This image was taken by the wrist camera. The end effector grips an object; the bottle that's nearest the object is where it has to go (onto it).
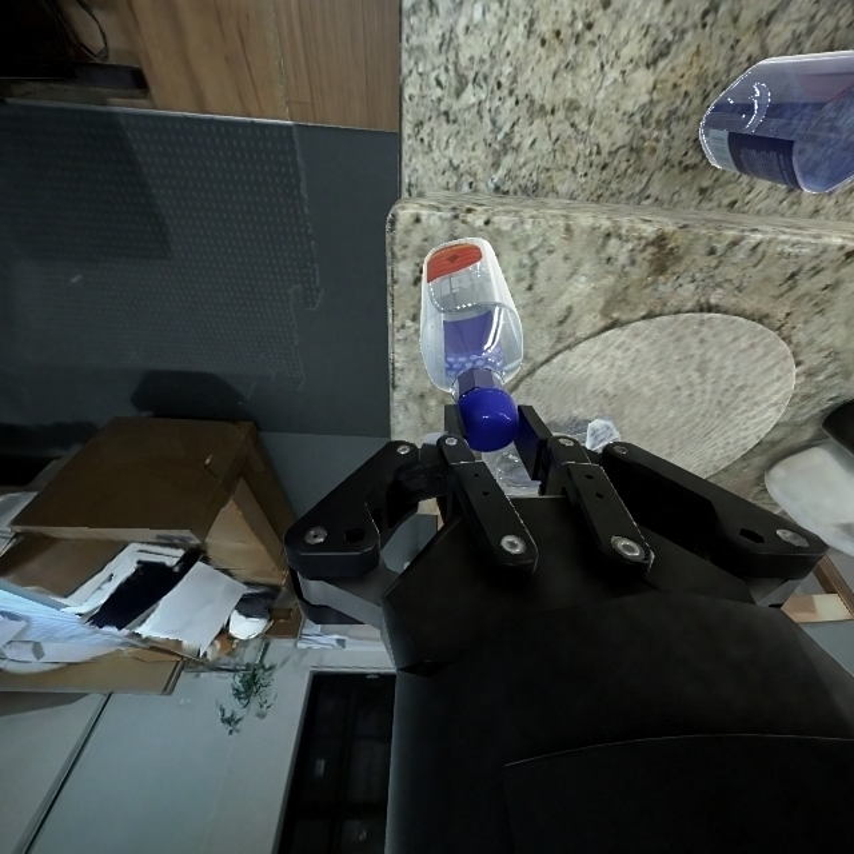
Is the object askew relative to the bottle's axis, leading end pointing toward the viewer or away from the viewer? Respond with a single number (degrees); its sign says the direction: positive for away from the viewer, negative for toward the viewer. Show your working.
If it were straight, the object would be seen about 43° from end-on
It's seen about 44° from end-on
Its back end leans 44 - 43 = 1° away from the viewer, so its leading end points toward the viewer
Answer: -1

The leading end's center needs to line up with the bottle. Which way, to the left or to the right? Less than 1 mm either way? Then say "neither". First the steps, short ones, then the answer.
Leading end at [484, 408], bottle at [480, 405]
Gap along the axis ≈ 3.1 mm
Pushed straight on, it lands at [483, 404]
Its miss has a component of 3.6 px to the right
Scale that way ≈ 1.87 px/mm
Offset = 3.6 / 1.87 = 1.9 mm
Answer: Left
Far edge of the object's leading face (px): [487, 427]
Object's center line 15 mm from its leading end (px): [488, 428]
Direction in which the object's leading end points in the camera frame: [-0.01, -0.72, 0.70]
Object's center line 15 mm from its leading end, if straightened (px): [487, 428]
